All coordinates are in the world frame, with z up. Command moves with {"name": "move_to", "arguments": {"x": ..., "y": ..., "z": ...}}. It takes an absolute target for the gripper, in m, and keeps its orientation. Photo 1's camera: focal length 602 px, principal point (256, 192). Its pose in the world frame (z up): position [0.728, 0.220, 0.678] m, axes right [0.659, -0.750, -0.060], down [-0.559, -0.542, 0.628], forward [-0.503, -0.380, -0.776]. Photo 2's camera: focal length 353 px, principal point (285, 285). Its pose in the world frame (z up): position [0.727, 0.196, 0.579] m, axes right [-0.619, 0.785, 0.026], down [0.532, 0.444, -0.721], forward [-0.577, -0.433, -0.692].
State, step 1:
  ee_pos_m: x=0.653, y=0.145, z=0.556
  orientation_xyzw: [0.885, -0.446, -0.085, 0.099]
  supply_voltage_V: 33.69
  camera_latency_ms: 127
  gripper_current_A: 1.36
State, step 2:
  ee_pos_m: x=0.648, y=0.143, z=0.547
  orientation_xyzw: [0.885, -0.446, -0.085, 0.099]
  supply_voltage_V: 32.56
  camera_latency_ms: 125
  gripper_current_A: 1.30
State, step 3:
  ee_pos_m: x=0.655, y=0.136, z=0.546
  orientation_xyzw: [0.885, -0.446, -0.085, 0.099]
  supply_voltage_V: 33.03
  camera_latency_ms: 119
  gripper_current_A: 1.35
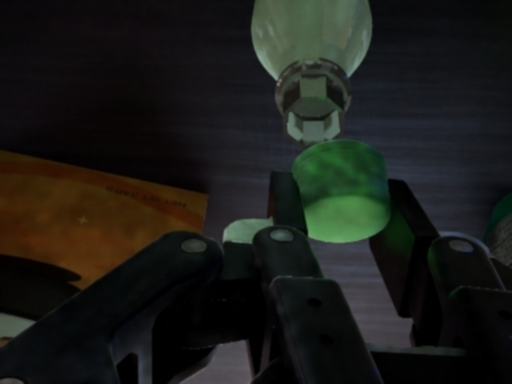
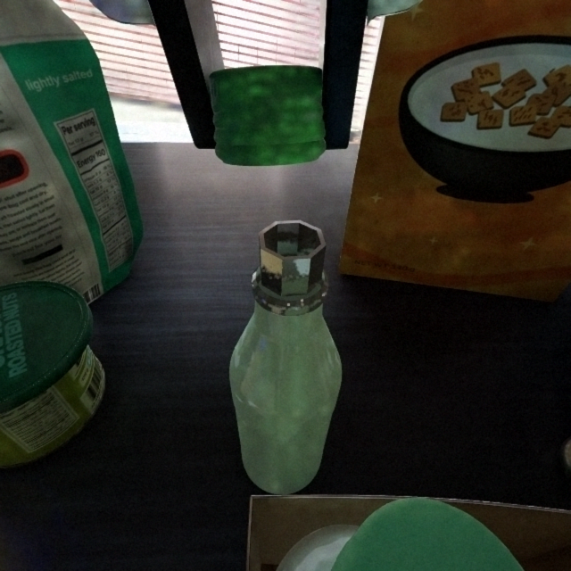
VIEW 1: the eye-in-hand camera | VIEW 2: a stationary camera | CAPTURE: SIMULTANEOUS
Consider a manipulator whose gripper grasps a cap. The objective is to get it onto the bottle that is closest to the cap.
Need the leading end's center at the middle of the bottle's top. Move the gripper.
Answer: {"name": "move_to", "arguments": {"x": 0.648, "y": 0.139, "z": 0.520}}
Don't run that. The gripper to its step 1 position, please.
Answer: {"name": "move_to", "arguments": {"x": 0.653, "y": 0.145, "z": 0.556}}
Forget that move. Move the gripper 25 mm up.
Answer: {"name": "move_to", "arguments": {"x": 0.655, "y": 0.136, "z": 0.571}}
